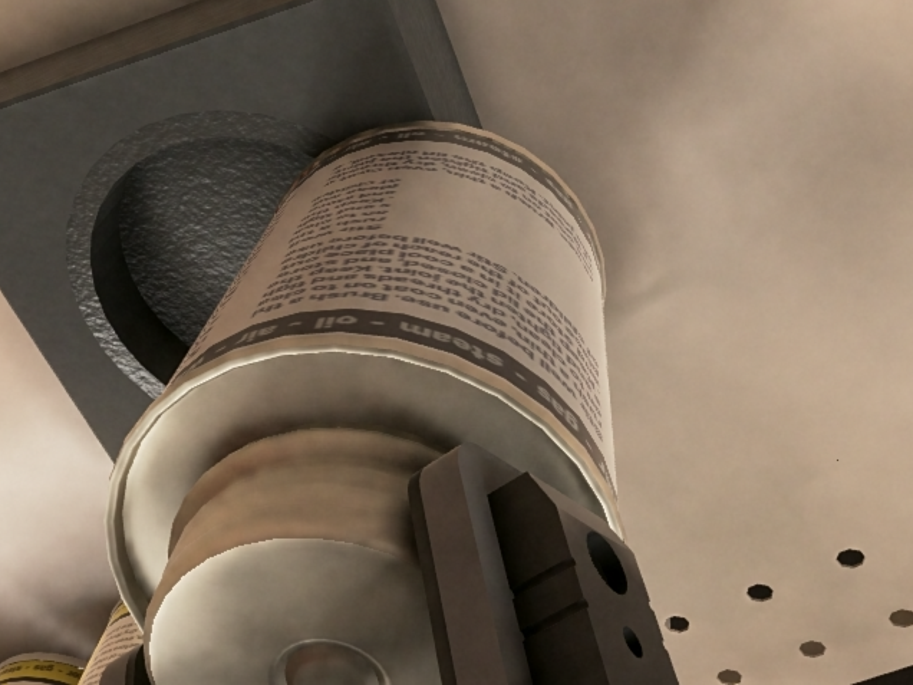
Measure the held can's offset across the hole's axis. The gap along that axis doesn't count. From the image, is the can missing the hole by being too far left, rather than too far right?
No

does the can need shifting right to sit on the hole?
no

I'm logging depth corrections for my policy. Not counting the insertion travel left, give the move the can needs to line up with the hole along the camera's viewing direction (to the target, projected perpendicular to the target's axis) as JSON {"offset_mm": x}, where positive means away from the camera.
{"offset_mm": 22.6}

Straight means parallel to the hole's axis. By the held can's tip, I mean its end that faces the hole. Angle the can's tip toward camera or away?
toward
